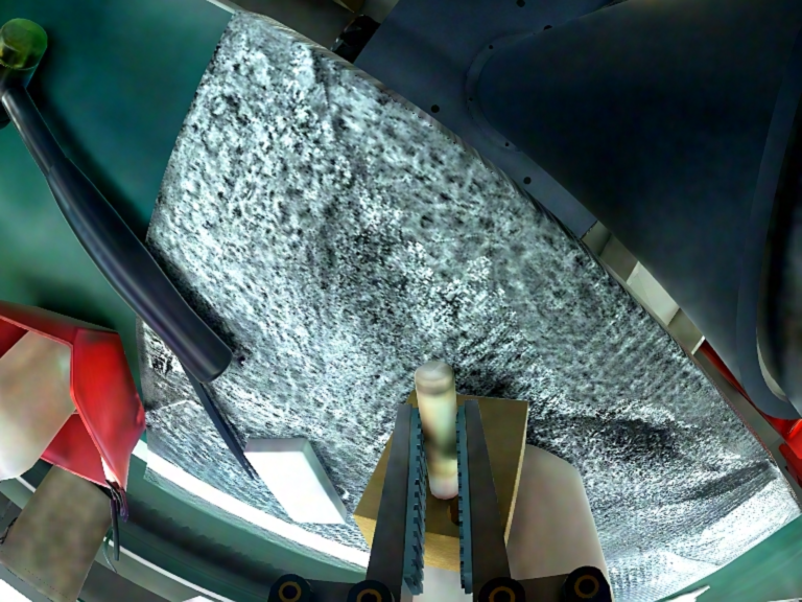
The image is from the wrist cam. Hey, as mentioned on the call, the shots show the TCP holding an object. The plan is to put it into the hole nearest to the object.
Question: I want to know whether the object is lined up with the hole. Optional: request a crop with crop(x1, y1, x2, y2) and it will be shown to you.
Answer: crop(390, 410, 530, 550)
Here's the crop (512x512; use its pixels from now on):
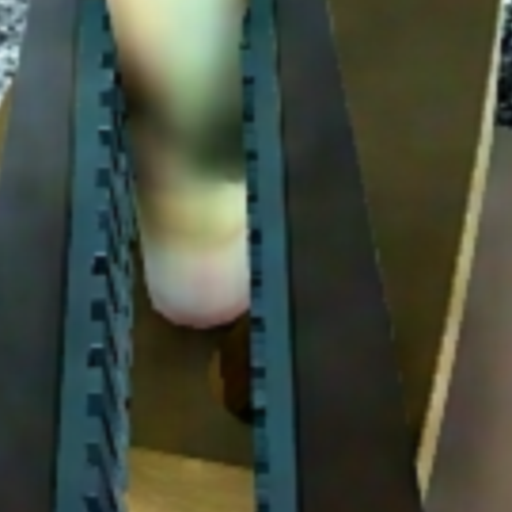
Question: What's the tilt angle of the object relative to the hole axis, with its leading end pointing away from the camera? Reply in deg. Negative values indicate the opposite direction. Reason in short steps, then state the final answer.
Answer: If it were straight, the object would be seen about 33° from end-on
It's seen about 37° from end-on
Its back end leans 37 - 33 = 4° farther from the camera, so its leading end points closer to the camera
Final answer: -4
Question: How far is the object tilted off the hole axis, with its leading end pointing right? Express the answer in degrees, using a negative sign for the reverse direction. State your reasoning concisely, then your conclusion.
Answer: Leading end at [204, 289]
30 mm back along its center line: [187, 111]
If it were straight, that would be at [181, 127]
The difference has a component of 6.8 px right
At about 10.16 px/mm, that's 6.8 / 10.16 = 0.7 mm
Its back end leans asin(0.7 / 30) = 1° that way, so its leading end points left
Final answer: -1
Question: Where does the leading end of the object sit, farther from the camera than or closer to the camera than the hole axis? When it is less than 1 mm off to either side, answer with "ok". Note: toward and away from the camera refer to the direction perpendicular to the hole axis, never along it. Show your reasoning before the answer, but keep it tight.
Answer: Leading end at [204, 289], hole at [277, 369]
Gap along the axis ≈ 0.4 mm
Pushed straight in, it lands at [204, 291]
Its miss has a component of 86.3 px farther from the camera
Scale that way ≈ 7.53 px/mm
Offset = 86.3 / 7.53 = 11.5 mm
Final answer: farther
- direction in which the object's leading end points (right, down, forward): [0.13, 0.89, 0.44]
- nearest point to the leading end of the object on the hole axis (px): [277, 367]
